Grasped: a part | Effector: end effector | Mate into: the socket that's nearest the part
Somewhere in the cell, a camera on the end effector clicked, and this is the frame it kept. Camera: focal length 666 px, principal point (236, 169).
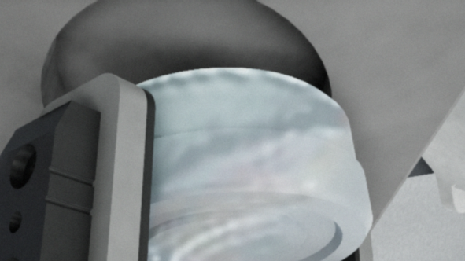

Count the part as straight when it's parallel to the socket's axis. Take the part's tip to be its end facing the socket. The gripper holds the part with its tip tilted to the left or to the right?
The tip is tilted to the left.

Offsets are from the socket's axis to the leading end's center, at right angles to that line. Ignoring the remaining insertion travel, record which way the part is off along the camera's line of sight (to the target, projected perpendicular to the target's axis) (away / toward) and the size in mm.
Toward, 0.7 mm

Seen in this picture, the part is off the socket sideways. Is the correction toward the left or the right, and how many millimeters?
Toward the left, 5.8 mm

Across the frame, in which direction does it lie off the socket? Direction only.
right

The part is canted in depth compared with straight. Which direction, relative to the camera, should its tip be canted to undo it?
Away from the camera

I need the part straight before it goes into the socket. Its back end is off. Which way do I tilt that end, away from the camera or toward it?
Toward the camera.
